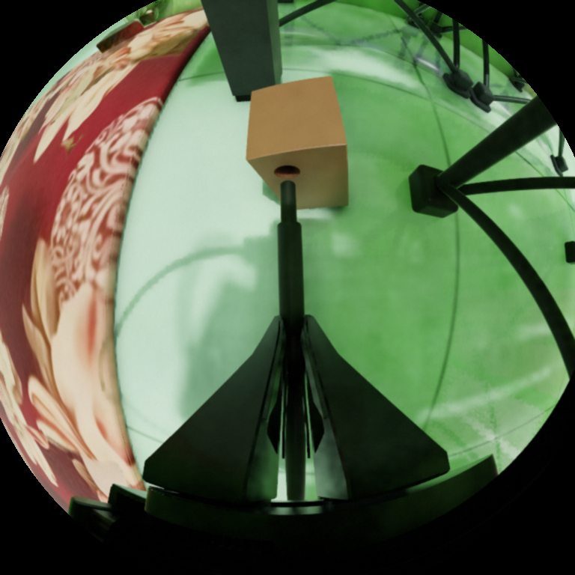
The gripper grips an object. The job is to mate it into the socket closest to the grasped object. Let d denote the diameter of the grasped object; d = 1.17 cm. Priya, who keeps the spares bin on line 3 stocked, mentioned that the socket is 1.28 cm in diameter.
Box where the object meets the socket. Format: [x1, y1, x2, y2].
[230, 130, 360, 260]
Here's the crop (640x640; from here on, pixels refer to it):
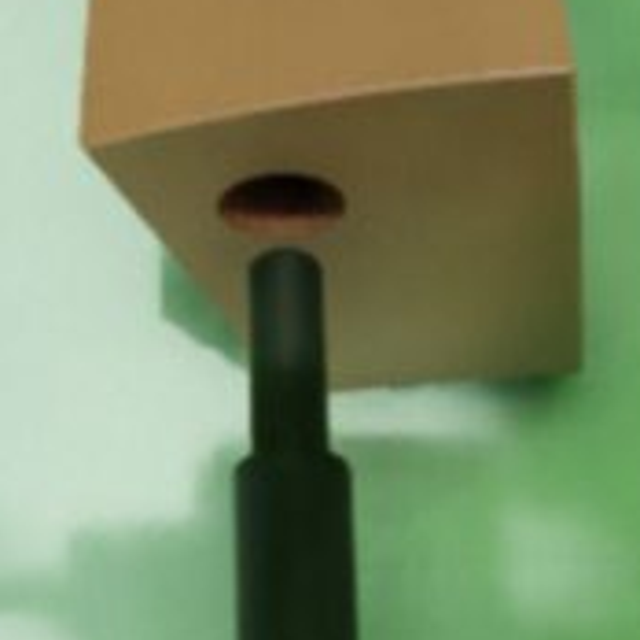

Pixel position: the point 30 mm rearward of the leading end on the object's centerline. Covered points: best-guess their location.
[293, 539]

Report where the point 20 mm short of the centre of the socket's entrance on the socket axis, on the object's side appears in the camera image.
[286, 387]

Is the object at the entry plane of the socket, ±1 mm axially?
No

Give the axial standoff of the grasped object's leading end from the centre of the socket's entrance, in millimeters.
3.8 mm

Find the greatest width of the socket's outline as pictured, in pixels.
129 px

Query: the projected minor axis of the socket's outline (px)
64 px

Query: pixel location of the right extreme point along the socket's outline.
[346, 206]

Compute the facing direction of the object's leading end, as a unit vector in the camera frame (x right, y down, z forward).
[-0.03, -1.00, 0.04]

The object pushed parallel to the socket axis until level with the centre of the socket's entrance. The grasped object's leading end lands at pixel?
[283, 233]

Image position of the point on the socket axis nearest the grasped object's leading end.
[282, 239]

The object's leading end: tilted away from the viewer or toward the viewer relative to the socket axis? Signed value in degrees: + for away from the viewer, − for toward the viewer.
+2

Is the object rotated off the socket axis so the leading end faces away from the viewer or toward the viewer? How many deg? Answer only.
Away, 2 deg

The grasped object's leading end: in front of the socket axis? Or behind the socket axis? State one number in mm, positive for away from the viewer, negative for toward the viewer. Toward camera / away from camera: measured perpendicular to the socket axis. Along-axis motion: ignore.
+5.5

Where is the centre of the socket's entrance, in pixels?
[281, 207]

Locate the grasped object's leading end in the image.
[284, 264]

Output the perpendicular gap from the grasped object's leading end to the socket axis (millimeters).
5.5 mm
